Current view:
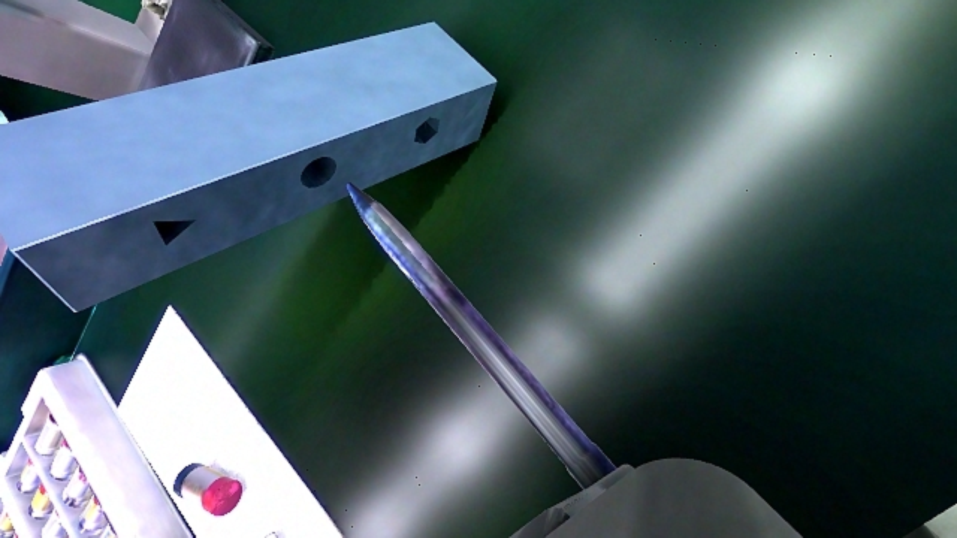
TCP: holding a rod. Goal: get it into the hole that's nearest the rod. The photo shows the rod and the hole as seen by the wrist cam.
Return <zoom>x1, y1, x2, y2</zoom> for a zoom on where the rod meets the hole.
<zoom>250, 90, 420, 260</zoom>
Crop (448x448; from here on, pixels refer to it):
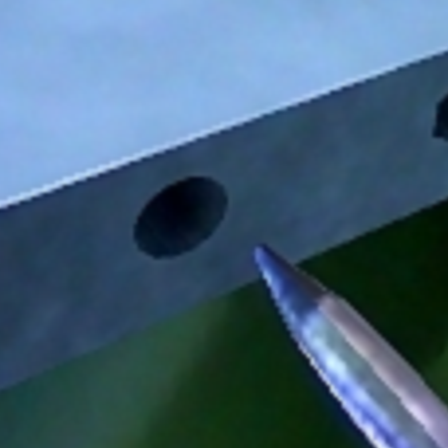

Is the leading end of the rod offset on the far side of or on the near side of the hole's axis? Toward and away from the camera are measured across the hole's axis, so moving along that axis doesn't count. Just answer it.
Far side

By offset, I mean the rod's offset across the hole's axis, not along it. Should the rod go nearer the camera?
Yes
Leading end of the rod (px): (260, 250)
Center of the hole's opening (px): (181, 218)
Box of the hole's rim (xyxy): [133, 177, 228, 257]
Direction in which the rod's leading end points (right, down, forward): [-0.64, -0.71, 0.29]
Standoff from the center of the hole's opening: 9 mm
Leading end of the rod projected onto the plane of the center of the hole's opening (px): (218, 200)
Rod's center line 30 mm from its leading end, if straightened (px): (412, 430)
